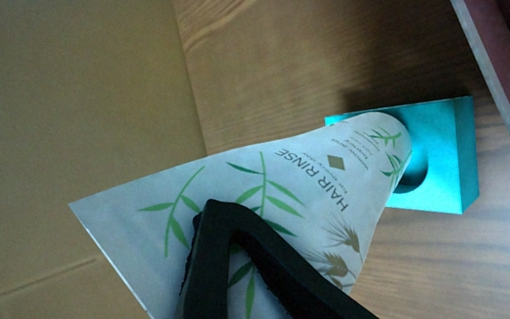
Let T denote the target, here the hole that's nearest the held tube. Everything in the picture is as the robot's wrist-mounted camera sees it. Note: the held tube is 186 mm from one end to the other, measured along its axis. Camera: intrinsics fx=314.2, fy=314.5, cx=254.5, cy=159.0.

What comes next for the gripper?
Tilt the held tube's tail end 6 deg toward the top of the picture and 9 deg further from the camera, pivoting on its leading end. Move the held tube 11 mm toward the bottom of the picture and 3 mm nearer to the camera. Then push it straight in.

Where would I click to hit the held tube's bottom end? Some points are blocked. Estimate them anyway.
x=374, y=146

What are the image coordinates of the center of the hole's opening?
x=389, y=158

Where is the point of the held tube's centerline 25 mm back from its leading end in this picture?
x=362, y=155

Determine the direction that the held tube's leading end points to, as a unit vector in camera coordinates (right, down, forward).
[0.59, -0.24, 0.77]

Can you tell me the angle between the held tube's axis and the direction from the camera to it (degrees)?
20

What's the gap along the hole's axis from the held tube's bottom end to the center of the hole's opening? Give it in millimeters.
8 mm

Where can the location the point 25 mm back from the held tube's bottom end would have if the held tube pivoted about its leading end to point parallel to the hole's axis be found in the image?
x=355, y=153

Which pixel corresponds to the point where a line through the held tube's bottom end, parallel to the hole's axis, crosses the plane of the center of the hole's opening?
x=379, y=145
